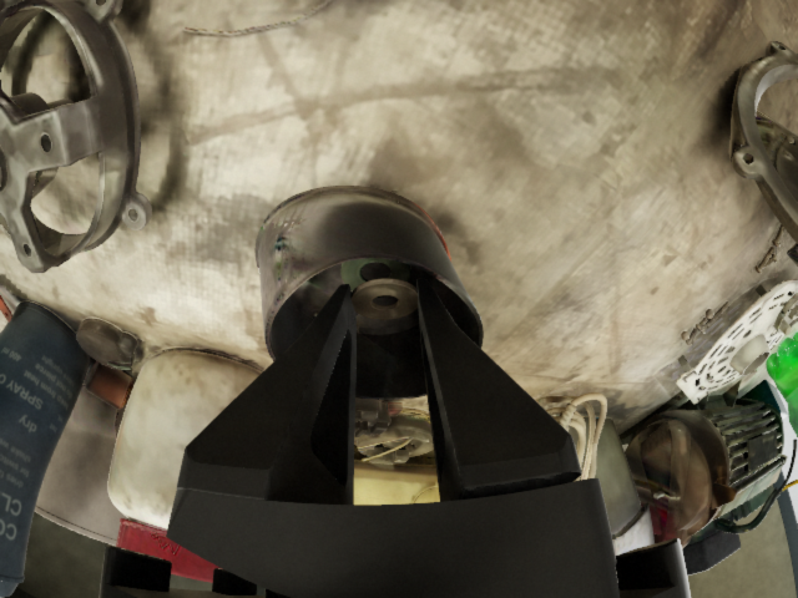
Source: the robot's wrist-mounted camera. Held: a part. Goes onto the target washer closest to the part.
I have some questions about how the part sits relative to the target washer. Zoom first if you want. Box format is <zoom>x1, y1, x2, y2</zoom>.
<zoom>320, 200, 480, 360</zoom>
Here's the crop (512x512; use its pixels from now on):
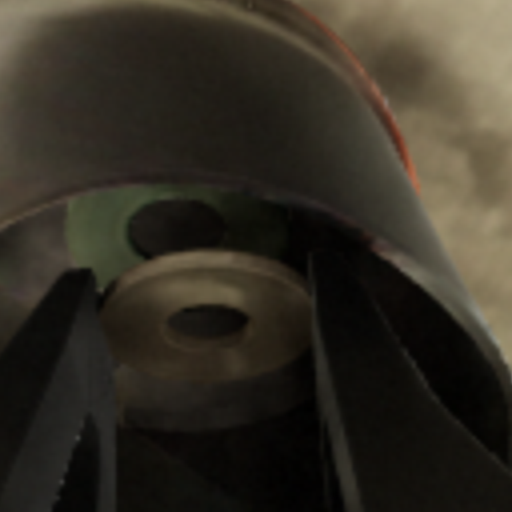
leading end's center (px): [207, 313]
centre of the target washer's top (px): [178, 235]
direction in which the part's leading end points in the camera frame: [-0.04, -0.85, 0.53]
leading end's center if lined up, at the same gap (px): [177, 329]
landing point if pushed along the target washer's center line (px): [206, 218]
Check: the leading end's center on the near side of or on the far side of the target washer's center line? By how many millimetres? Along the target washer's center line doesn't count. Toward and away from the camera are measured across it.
near side, 2.5 mm
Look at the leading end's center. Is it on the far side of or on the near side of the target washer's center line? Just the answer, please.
near side
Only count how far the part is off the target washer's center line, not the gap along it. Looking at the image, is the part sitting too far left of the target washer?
No
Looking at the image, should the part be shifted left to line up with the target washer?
Yes
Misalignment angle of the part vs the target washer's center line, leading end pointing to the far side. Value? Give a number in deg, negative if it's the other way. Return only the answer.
-11
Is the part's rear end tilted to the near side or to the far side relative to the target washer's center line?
far side
